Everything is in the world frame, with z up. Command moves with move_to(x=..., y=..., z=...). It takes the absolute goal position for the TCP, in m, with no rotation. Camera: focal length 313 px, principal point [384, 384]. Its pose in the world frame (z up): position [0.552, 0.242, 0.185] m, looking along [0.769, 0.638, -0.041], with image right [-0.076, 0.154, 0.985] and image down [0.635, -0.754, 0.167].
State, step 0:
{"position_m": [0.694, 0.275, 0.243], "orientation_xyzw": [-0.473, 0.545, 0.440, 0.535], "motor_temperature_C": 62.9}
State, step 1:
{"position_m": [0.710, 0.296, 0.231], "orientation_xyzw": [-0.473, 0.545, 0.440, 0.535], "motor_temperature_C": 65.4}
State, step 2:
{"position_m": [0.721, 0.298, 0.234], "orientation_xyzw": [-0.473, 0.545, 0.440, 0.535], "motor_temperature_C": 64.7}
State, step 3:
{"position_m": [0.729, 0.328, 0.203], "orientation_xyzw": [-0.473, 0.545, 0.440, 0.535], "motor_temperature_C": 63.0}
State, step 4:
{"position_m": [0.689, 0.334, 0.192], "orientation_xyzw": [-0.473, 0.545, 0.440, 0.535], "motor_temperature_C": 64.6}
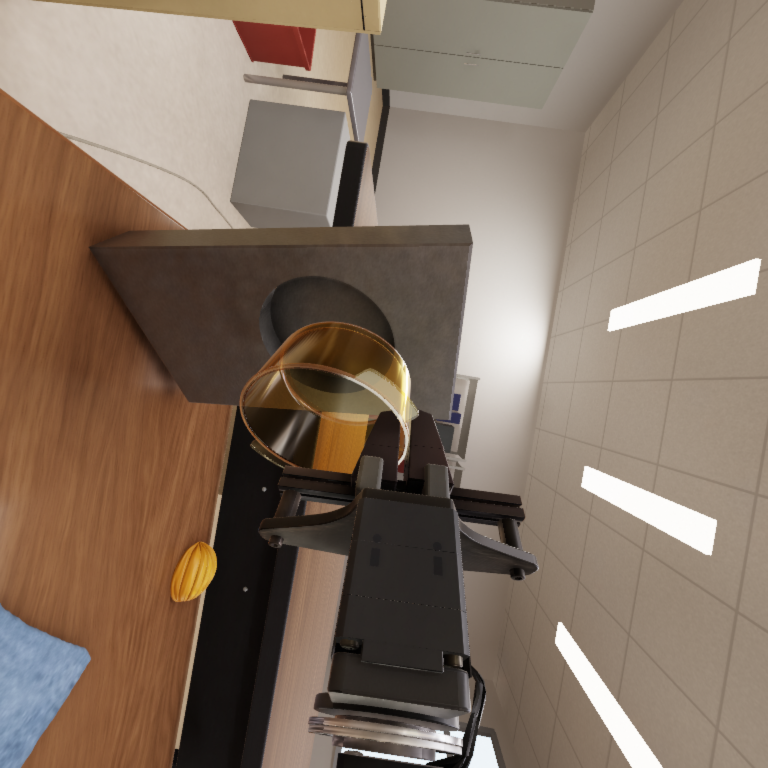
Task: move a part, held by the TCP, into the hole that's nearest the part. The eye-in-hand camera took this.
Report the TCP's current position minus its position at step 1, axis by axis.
[-0.021, 0.038, -0.039]

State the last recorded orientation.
[-0.473, 0.545, 0.440, 0.535]

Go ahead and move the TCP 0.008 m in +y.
move_to(x=0.689, y=0.342, z=0.192)

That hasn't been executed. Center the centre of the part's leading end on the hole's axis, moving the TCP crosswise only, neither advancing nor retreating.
move_to(x=0.683, y=0.335, z=0.175)
